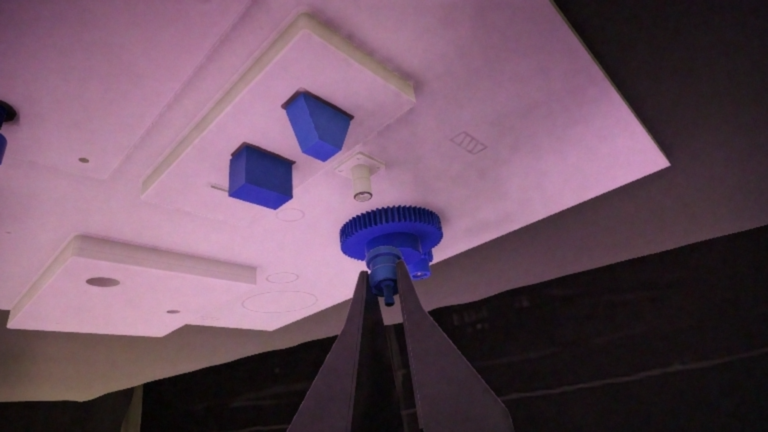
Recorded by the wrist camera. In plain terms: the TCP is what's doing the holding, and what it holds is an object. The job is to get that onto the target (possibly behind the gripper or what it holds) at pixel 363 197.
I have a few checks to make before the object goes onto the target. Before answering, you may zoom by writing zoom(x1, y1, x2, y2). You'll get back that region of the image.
zoom(230, 160, 430, 360)
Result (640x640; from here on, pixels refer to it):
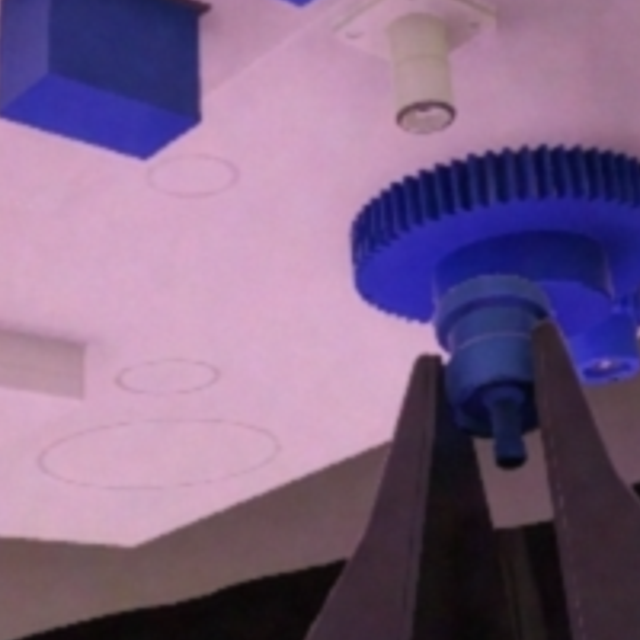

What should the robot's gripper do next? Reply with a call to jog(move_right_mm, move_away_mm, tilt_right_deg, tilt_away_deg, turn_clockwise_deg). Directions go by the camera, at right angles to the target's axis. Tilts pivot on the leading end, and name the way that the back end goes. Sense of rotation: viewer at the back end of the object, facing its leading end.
jog(-5.4, 5.3, 0, 16, 0)
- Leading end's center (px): [491, 309]
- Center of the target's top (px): [426, 119]
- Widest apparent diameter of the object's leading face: 117 px
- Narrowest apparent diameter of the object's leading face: 71 px
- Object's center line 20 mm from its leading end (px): [509, 445]
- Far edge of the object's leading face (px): [494, 343]
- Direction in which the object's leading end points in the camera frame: [-0.11, -0.73, 0.67]
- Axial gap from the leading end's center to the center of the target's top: 31.2 mm
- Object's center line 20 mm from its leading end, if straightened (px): [511, 464]
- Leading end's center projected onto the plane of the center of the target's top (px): [463, 96]
